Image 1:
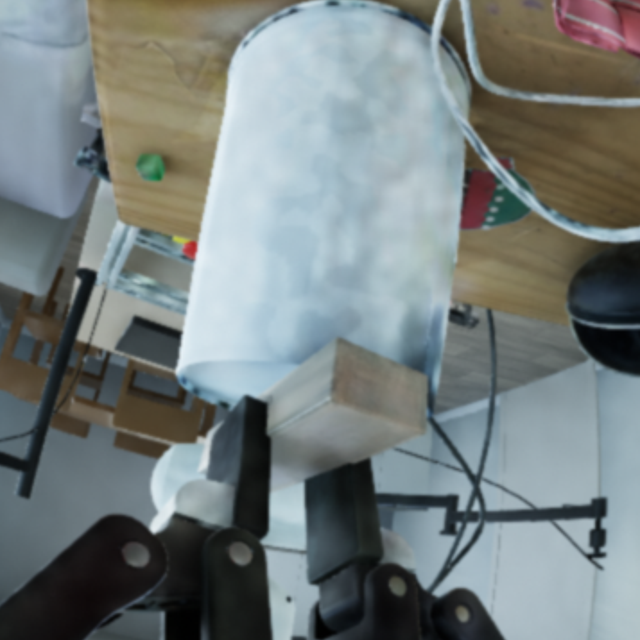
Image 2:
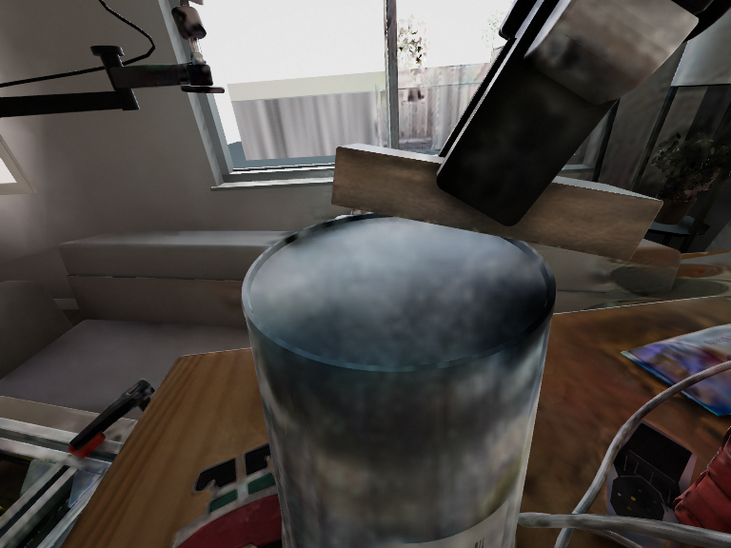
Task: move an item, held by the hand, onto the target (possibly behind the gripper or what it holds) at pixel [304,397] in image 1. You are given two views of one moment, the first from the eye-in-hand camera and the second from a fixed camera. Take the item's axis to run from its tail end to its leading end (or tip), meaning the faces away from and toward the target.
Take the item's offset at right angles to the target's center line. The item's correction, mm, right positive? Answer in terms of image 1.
1.1 mm

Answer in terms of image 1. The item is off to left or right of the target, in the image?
Left

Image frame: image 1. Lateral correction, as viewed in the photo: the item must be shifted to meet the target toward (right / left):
Right

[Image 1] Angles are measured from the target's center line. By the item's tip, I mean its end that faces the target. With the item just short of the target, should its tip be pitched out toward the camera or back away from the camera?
Out toward the camera

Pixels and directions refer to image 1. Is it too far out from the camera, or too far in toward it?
Too far in toward the camera, 23.8 mm.

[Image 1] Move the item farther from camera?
Yes

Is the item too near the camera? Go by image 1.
Yes
